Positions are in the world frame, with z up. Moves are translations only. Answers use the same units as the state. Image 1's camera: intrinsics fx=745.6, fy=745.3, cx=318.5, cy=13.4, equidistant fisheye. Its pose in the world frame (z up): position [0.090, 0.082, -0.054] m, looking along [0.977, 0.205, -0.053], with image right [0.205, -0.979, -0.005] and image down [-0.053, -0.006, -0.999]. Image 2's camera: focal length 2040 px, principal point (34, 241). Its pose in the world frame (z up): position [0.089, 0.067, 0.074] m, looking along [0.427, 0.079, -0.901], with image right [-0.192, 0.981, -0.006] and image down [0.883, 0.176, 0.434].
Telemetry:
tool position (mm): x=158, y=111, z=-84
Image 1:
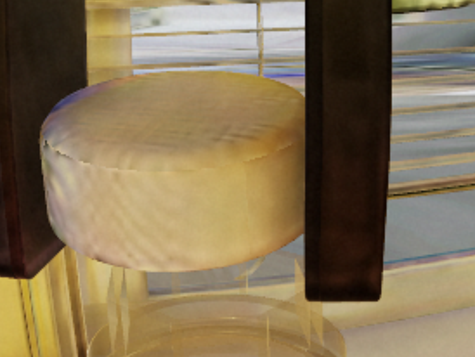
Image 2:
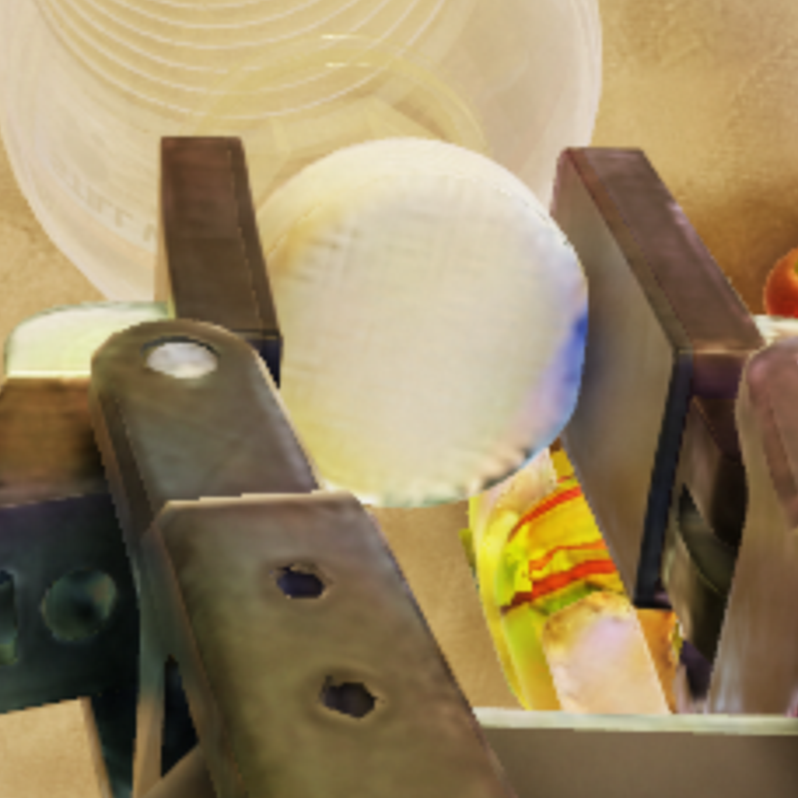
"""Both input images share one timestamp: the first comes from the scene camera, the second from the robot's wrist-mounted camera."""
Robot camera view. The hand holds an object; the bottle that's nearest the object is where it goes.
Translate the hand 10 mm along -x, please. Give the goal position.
x=148, y=111, z=-84

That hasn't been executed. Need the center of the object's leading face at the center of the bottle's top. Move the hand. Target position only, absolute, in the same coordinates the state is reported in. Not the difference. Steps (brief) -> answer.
Now at x=158, y=111, z=-84
Move by x=0, y=-3, z=-8
x: 158 + 0 = 158
y: 111 - 3 = 108
z: -84 - 8 = -92
So: x=158, y=108, z=-92
